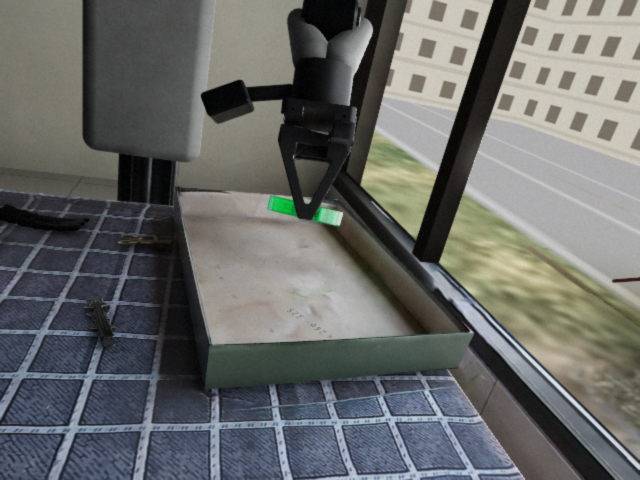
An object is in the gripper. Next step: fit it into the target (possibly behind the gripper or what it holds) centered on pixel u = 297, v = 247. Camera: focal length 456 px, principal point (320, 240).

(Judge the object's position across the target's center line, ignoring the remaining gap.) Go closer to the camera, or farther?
Closer.
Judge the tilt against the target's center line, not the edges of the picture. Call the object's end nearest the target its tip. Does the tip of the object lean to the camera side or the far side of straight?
It leans to the camera side, by 20.0°.
